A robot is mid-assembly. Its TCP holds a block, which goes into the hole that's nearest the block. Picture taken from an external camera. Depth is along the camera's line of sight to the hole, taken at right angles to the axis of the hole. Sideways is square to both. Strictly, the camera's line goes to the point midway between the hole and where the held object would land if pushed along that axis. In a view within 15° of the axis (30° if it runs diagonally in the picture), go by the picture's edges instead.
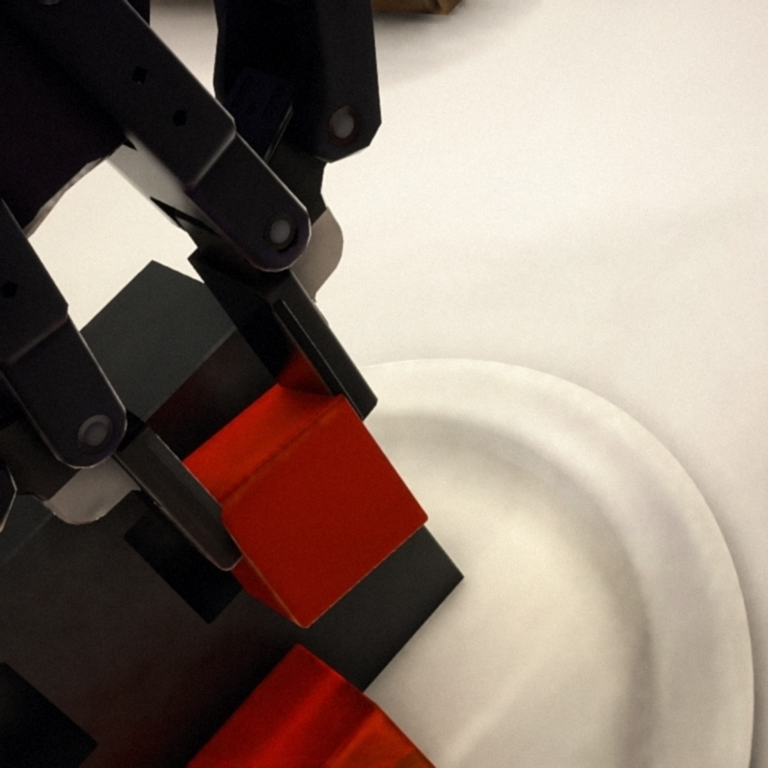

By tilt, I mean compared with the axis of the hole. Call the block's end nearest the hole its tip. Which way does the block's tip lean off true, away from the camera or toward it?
Away

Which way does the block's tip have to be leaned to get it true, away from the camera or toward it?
Toward

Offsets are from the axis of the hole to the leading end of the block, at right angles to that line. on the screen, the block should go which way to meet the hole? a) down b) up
a

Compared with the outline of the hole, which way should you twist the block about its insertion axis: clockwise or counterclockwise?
Twist it counterclockwise.

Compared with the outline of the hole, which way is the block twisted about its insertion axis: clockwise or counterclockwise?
It's twisted clockwise.

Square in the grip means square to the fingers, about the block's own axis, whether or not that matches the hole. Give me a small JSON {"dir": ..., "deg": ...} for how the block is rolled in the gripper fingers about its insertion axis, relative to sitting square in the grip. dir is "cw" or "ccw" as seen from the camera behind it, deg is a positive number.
{"dir": "cw", "deg": 7}

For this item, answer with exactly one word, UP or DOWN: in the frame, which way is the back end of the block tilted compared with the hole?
UP
